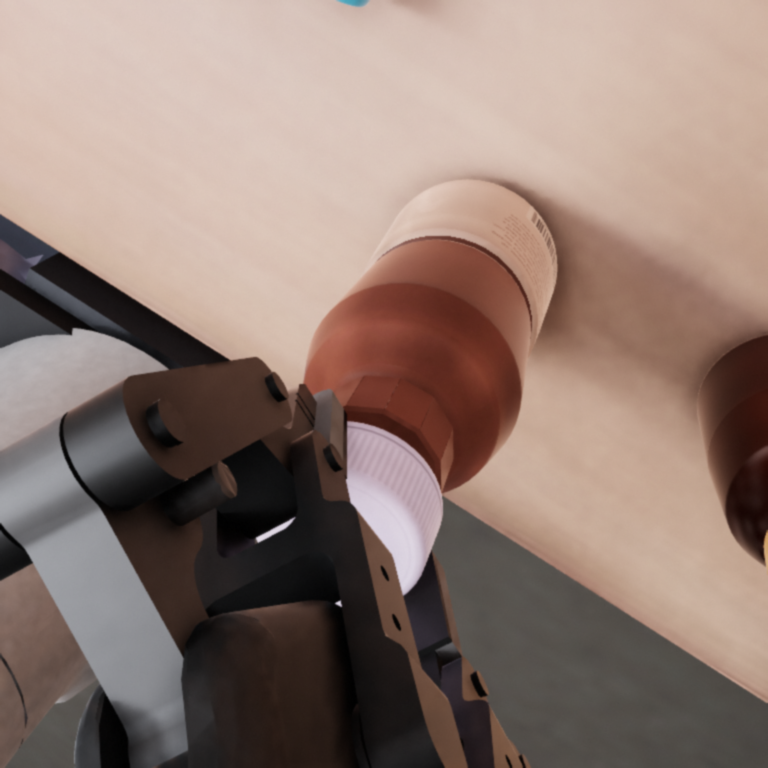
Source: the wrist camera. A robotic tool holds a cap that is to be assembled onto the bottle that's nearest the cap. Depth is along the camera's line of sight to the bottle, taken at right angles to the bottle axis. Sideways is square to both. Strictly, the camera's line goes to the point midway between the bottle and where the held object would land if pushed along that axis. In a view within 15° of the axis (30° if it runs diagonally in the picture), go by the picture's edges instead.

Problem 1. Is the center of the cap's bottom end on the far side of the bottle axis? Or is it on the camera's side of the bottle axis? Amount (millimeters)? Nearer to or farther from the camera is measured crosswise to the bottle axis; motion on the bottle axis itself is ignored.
far side, 5.7 mm
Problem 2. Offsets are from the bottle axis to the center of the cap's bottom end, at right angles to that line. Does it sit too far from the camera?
Yes.
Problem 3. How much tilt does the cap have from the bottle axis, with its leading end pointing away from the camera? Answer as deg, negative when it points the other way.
-1
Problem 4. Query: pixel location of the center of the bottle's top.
(369, 470)
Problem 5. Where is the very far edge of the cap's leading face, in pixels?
(332, 547)
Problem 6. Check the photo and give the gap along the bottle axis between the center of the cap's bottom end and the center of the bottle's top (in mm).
2.1 mm
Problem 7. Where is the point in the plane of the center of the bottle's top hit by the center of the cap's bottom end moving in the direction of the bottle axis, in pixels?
(362, 487)
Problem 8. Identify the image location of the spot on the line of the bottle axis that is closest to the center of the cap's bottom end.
(367, 474)
